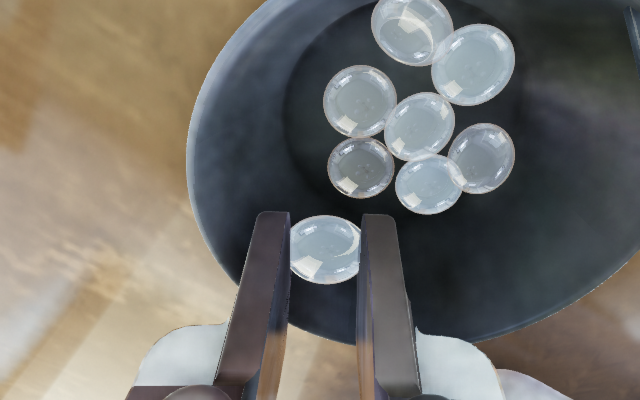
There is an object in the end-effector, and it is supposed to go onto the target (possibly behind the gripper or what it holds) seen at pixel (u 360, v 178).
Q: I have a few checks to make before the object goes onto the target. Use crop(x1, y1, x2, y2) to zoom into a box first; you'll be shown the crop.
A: crop(220, 140, 400, 320)
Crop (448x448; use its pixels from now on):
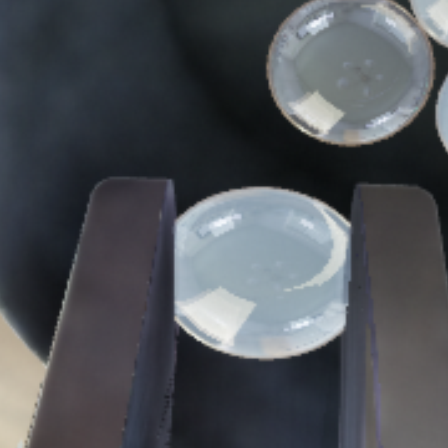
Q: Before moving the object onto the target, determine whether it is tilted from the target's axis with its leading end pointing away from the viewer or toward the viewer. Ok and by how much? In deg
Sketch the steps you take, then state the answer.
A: If it were straight, the object would be seen about 39° from end-on
It's seen about 47° from end-on
Its tail end leans 47 - 39 = 8° away from the viewer, so its leading end points toward the viewer
Answer: toward, 8°
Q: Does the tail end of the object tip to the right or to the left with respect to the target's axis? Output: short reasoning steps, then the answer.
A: Leading end at [264, 247]
10 mm back along its center line: [259, 333]
If it were straight, that would be at [254, 321]
The difference has a component of 6.3 px to the right
At about 11.81 px/mm, that's 6.3 / 11.81 = 0.5 mm
Its tail end leans asin(0.5 / 10) = 3° that way, so its leading end points to the left
Answer: right
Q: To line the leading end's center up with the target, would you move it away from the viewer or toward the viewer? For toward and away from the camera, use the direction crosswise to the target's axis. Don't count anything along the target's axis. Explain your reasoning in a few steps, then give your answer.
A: Leading end at [264, 247], target at [349, 94]
Gap along the axis ≈ 24.1 mm
Pushed straight on, it lands at [281, 114]
Its miss has a component of 24.7 px away from the viewer
Scale that way ≈ 7.72 px/mm
Offset = 24.7 / 7.72 = 3.2 mm
Answer: toward
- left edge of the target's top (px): [297, 90]
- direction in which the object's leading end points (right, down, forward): [0.05, -0.66, 0.75]
